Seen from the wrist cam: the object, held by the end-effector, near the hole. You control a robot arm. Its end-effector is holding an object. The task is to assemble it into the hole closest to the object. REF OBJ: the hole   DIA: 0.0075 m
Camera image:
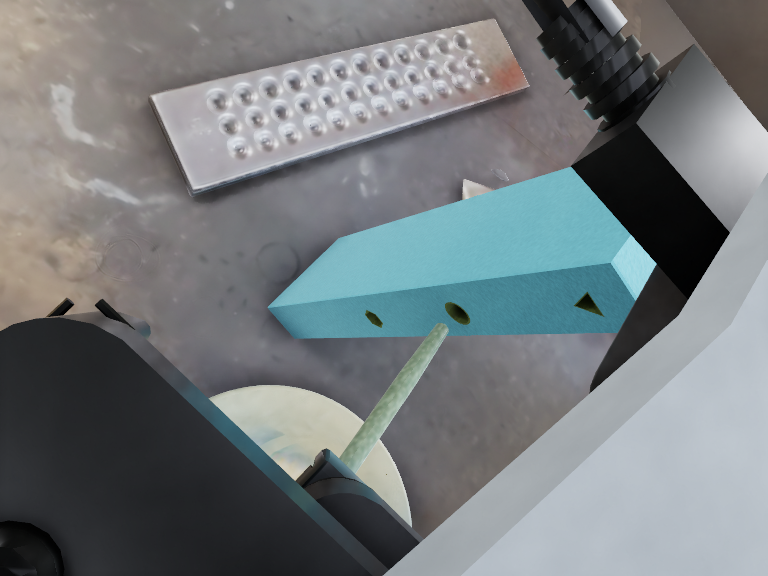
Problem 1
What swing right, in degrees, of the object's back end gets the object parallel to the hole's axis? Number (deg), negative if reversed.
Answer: -4

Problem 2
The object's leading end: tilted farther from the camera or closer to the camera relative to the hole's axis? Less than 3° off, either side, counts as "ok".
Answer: Farther

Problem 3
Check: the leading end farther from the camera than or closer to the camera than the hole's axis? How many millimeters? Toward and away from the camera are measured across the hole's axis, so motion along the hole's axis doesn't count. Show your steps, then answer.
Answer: Leading end at x=443, y=326, hole at x=457, y=313
Gap along the axis ≈ 5.5 mm
Pushed straight in, it lands at x=455, y=312
Its miss has a component of 1.1 px farther from the camera
Scale that way ≈ 1.65 px/mm
Offset = 1.1 / 1.65 = 0.7 mm
=> 0.7 mm farther
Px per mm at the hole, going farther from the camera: 1.7
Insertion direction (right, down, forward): [0.62, -0.66, 0.42]
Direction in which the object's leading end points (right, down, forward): [0.49, -0.59, 0.64]
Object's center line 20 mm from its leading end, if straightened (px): x=399, y=377
